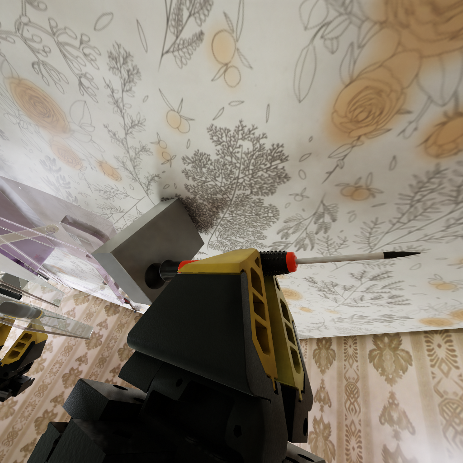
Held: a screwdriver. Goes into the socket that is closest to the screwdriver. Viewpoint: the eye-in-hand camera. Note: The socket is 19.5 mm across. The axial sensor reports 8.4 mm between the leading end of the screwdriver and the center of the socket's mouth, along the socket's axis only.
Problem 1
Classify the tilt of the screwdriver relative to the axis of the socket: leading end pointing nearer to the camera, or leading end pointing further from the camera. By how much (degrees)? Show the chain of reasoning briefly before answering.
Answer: If it were straight, the screwdriver would be seen about 39° from end-on
It's seen about 42° from end-on
Its tail end leans 42 - 39 = 3° further from the camera, so its leading end points nearer to the camera
Answer: Nearer, 3 degrees

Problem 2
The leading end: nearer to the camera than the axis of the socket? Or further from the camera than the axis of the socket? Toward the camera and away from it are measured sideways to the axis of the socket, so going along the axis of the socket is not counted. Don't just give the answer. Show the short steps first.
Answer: Leading end at (167, 270), socket at (156, 275)
Gap along the axis ≈ 8.4 mm
Pushed straight in, it lands at (159, 270)
Its miss has a component of 2.9 px further from the camera
Scale that way ≈ 1.11 px/mm
Offset = 2.9 / 1.11 = 2.6 mm
Answer: Further

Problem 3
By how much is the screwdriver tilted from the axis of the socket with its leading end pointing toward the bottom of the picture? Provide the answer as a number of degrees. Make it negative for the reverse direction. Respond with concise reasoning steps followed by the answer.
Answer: Leading end at (167, 270)
50 mm back along its center line: (223, 266)
If it were straight, that would be at (221, 272)
The difference has a component of 5.7 px toward the top of the picture
At about 1.65 px/mm, that's 5.7 / 1.65 = 3.5 mm
Its tail end leans asin(3.5 / 50) = 4° that way, so its leading end points toward the bottom of the picture
Answer: 4
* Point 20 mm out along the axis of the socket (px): (174, 276)
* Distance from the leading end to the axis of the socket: 4.9 mm
